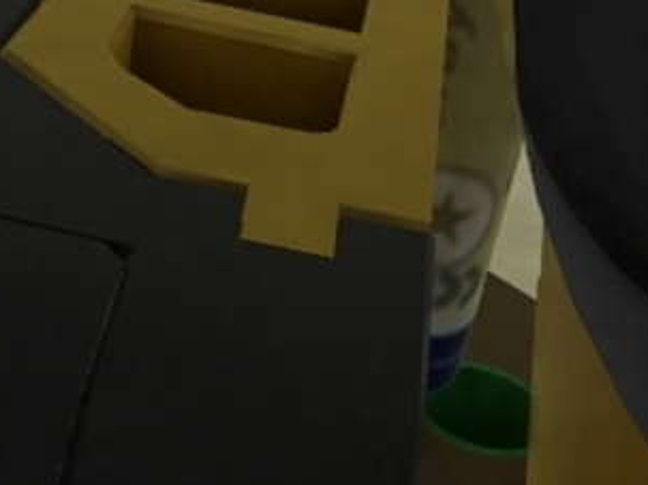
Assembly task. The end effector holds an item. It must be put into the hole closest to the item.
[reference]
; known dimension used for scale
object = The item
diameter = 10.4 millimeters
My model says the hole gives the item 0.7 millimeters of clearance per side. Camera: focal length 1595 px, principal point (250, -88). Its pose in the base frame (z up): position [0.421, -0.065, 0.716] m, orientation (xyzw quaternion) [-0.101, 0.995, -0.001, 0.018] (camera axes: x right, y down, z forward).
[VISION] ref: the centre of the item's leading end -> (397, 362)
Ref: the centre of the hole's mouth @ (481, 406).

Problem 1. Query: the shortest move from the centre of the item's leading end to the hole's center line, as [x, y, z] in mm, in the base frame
[-8.3, -0.7, -2.1]
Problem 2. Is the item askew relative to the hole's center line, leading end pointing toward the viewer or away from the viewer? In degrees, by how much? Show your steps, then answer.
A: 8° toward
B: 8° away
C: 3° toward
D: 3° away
Leading end at (397, 362)
30 mm back along its center line: (473, 69)
If it were straight, that would be at (475, 45)
The difference has a component of 20.0 px toward the viewer
At about 4.54 px/mm, that's 20.0 / 4.54 = 4.4 mm
Its tail end leans asin(4.4 / 30) = 8° that way, so its leading end points away from the viewer
=> B
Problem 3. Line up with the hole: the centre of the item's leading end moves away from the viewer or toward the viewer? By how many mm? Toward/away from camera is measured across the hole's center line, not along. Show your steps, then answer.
Leading end at (397, 362), hole at (481, 406)
Gap along the axis ≈ 3.9 mm
Pushed straight in, it lands at (388, 401)
Its miss has a component of 22.4 px toward the viewer
Scale that way ≈ 6.42 px/mm
Offset = 22.4 / 6.42 = 3.5 mm
=> 3.5 mm away
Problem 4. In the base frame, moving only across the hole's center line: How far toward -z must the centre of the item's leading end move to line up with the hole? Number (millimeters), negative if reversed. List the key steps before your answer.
Move to the right ≈ 7.8 mm, along [-0.99, 0.05, 0.15]
Move away from the viewer ≈ 3.5 mm, along [-0.16, -0.30, -0.94]
z: 7.8 × 0.15 + 3.5 × -0.94 = -2.1 mm
=> +2.1
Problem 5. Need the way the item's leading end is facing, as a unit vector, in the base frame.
[-0.01, 0.90, -0.44]
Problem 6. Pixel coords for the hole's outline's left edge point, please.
(416, 386)
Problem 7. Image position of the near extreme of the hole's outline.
(473, 444)
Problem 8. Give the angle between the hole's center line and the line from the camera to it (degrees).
58
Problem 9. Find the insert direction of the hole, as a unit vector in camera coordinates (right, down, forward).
[-0.18, 0.94, 0.30]
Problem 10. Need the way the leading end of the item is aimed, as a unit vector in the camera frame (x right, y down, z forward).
[-0.16, 0.88, 0.44]
